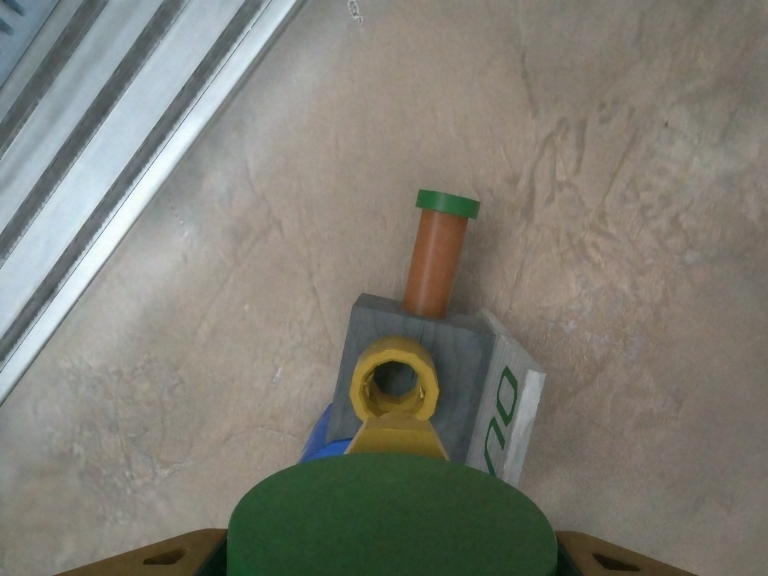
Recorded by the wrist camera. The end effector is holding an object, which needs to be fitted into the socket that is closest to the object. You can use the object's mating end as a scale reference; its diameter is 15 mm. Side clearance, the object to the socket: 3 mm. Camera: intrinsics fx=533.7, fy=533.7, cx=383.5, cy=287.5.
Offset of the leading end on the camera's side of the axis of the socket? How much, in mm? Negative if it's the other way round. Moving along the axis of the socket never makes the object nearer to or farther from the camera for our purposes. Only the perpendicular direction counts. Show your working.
Leading end at (398, 436), socket at (393, 392)
Gap along the axis ≈ 35.4 mm
Pushed straight in, it lands at (400, 393)
Its miss has a component of 0.4 px away from the camera
Scale that way ≈ 2.92 px/mm
Offset = 0.4 / 2.92 = 0.1 mm
Final answer: -0.1

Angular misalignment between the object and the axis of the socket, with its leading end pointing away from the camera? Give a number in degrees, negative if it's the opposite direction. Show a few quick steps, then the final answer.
If it were straight, the object would be seen about 23° from end-on
It's seen about 20° from end-on
Its tail end leans 23 - 20 = 3° towards the camera, so its leading end points away from the camera
Final answer: 3
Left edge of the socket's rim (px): (360, 389)
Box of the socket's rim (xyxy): [360, 360, 426, 424]
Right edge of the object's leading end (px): (425, 438)
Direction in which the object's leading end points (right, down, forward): [0.05, -0.08, 1.00]
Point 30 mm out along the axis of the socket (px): (390, 427)
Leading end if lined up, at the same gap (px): (389, 435)
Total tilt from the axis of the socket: 2°
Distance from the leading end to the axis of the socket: 2.3 mm
